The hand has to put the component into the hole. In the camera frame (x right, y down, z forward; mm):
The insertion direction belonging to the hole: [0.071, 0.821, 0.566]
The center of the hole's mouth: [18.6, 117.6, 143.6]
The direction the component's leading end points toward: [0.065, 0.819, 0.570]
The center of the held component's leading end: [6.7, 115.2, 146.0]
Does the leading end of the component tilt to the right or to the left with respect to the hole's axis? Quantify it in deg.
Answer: 0.4° left
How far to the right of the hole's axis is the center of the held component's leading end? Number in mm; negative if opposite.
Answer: -11.8
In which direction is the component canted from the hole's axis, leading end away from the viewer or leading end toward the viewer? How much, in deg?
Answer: 0.2° away
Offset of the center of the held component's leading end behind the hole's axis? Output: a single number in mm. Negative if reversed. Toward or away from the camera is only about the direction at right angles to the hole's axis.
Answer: +3.4
